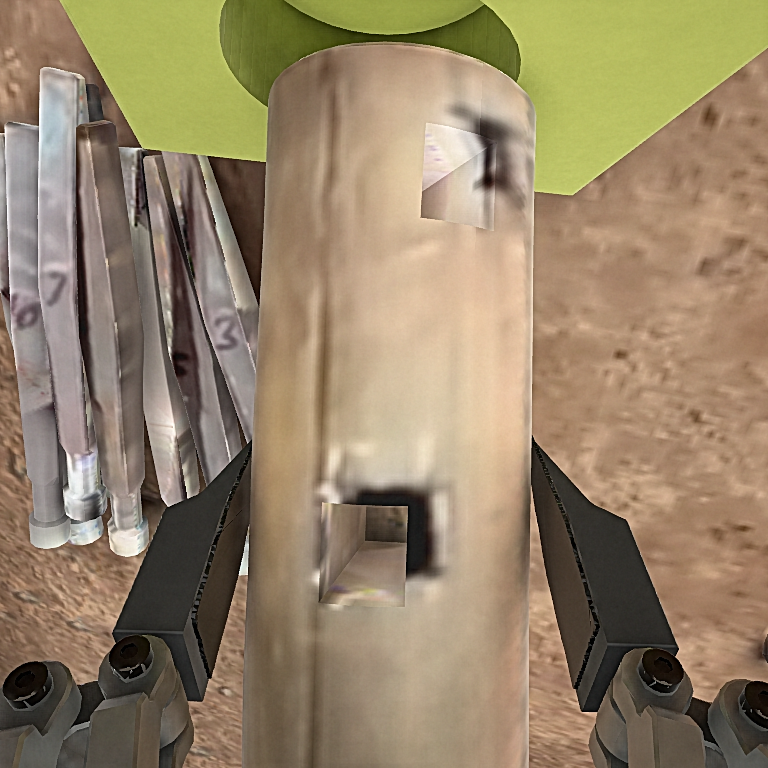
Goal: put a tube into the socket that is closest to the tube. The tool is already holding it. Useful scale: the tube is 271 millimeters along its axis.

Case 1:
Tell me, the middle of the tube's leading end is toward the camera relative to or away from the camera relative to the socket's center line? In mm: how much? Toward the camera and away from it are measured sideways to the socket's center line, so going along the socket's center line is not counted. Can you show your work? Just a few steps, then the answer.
Leading end at (397, 116), socket at (365, 70)
Gap along the axis ≈ 2.7 mm
Pushed straight in, it lands at (397, 105)
Its miss has a component of 32.3 px away from the camera
Scale that way ≈ 2.29 px/mm
Offset = 32.3 / 2.29 = 14.1 mm
Final answer: 14.1 mm away
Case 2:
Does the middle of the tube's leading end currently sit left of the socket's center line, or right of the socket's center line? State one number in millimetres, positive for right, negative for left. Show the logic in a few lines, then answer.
Leading end at (397, 116), socket at (365, 70)
Gap along the axis ≈ 2.7 mm
Pushed straight in, it lands at (397, 105)
Its miss has a component of 33.7 px right
Scale that way ≈ 4.35 px/mm
Offset = 33.7 / 4.35 = 7.7 mm
Final answer: 7.7
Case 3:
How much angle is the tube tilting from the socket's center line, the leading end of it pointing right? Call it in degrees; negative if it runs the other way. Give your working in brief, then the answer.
Leading end at (397, 116)
50 mm back along its center line: (390, 322)
If it were straight, that would be at (386, 321)
The difference has a component of 3.7 px right
At about 4.21 px/mm, that's 3.7 / 4.21 = 0.9 mm
Its tail end leans asin(0.9 / 50) = 1° that way, so its leading end points left
Final answer: -1
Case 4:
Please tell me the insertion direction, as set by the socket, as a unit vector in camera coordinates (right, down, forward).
[0.05, -1.00, 0.05]
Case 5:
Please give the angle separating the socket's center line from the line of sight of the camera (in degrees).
60
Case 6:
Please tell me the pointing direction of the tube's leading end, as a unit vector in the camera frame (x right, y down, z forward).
[0.03, -1.00, 0.05]
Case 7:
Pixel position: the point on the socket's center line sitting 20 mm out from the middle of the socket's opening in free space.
(360, 160)
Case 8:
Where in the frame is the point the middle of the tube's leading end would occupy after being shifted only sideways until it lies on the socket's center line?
(364, 82)
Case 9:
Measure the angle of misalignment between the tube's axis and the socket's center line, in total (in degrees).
1
